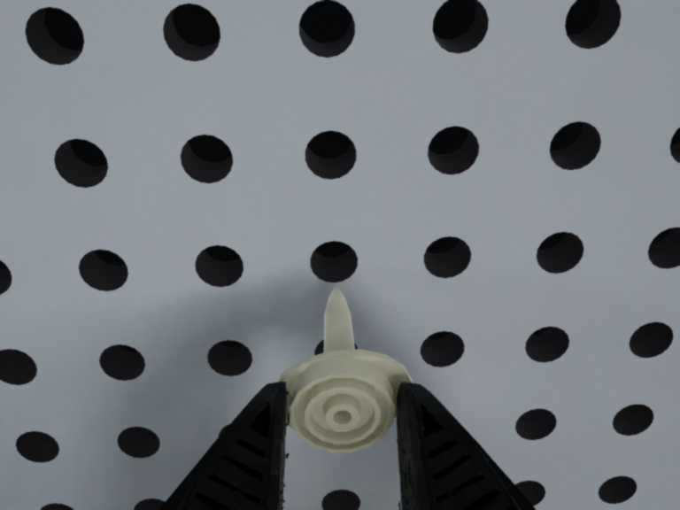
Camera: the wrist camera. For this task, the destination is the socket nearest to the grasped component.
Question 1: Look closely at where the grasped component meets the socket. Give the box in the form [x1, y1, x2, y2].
[220, 200, 410, 390]
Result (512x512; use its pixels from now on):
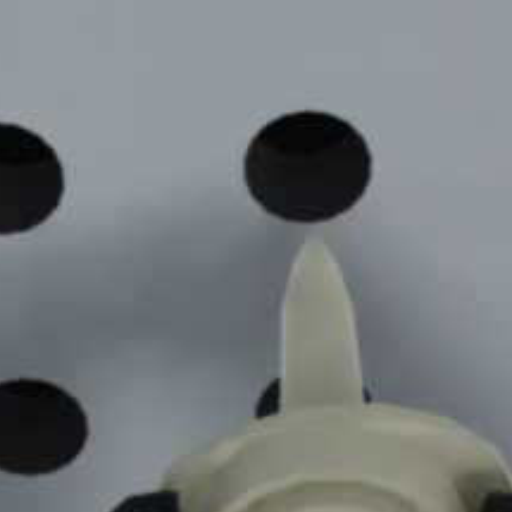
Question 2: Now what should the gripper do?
It's lined up and straight, so push it straight in.
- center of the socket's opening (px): [307, 167]
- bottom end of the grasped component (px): [313, 229]
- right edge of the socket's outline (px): [372, 163]
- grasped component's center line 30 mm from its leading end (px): [325, 490]
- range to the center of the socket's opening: 15.8 cm
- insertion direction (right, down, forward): [-0.04, -0.49, 0.87]
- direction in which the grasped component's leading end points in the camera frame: [-0.03, -0.51, 0.86]
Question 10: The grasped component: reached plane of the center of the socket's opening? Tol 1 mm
no
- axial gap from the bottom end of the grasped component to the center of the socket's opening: 9.0 mm
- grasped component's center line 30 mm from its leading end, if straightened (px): [331, 481]
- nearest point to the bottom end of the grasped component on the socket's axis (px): [311, 227]
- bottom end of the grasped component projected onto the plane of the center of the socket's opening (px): [308, 170]
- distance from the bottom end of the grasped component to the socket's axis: 0.3 mm
